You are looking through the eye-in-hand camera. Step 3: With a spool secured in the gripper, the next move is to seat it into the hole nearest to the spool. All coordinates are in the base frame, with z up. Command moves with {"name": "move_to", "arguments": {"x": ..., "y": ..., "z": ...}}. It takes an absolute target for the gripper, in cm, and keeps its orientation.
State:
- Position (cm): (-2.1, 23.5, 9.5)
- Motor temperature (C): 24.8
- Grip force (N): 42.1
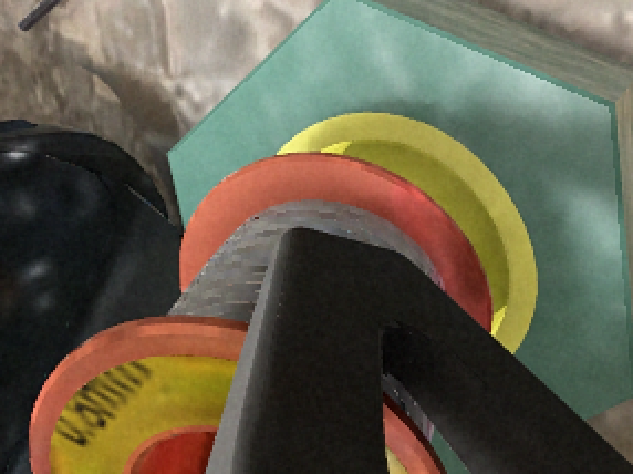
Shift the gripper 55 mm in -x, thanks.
{"name": "move_to", "arguments": {"x": -7.6, "y": 23.5, "z": 9.5}}
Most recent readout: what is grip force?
42.1 N
